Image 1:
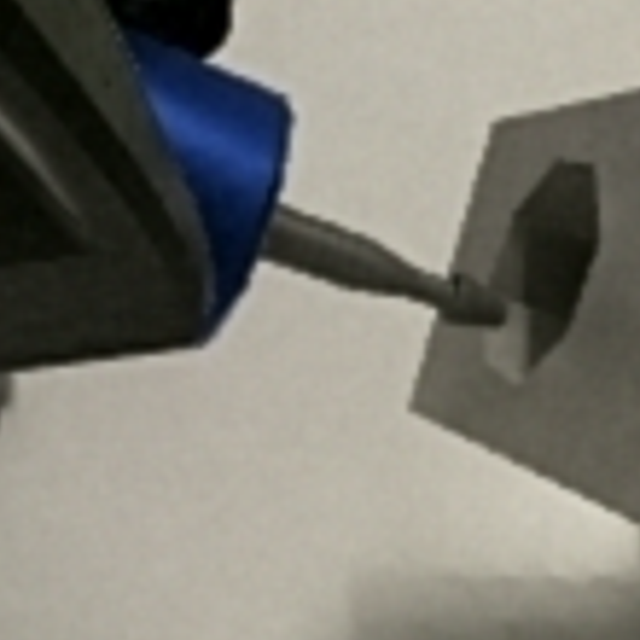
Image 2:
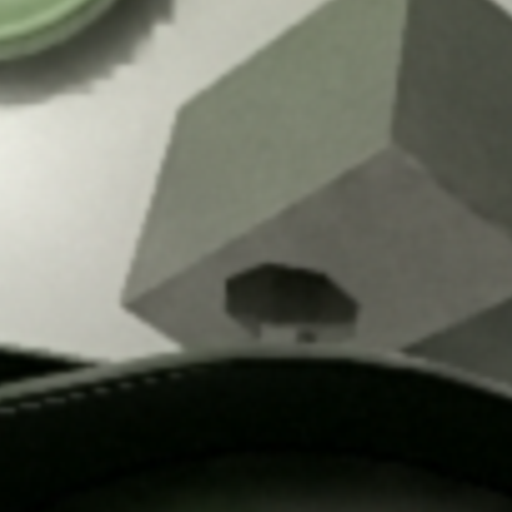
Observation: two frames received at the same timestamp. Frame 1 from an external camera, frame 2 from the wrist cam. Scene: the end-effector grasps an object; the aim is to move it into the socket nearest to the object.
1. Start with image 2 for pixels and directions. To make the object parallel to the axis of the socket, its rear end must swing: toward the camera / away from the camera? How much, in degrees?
away, 1°
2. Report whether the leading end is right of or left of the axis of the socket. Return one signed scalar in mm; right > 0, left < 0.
+2.5
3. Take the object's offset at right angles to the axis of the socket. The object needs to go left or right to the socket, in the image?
Left
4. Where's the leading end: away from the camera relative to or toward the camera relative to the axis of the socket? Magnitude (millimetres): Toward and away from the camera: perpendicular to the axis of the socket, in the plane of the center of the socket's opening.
away, 3.3 mm
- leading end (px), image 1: (504, 316)
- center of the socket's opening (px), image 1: (537, 269)
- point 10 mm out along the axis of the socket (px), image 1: (412, 226)
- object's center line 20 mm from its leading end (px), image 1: (241, 221)
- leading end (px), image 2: (306, 334)
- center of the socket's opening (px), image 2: (290, 307)
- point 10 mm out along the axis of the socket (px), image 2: (277, 381)
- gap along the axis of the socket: 0.9 mm
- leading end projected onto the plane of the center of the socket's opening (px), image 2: (307, 328)
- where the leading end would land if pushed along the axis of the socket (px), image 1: (515, 320)
